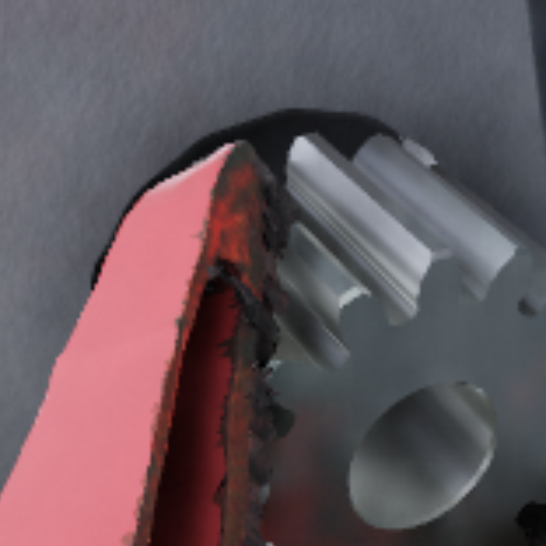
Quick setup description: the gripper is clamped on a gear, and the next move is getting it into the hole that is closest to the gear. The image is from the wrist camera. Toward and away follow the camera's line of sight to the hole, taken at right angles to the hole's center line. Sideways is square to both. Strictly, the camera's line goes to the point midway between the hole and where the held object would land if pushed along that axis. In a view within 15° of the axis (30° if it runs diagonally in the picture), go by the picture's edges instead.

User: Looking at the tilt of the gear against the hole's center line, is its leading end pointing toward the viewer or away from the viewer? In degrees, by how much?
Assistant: 6° toward
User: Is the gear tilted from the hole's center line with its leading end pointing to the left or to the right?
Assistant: Left
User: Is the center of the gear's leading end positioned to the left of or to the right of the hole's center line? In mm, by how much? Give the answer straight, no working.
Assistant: 0 mm
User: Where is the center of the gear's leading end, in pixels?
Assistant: [301, 314]
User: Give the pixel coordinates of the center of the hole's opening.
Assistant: [287, 296]
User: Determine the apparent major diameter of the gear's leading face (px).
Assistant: 409
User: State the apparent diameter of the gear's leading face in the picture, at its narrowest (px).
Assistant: 302
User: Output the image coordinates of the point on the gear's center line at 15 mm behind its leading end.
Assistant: [370, 393]
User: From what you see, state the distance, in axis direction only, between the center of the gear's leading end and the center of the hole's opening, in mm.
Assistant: 4
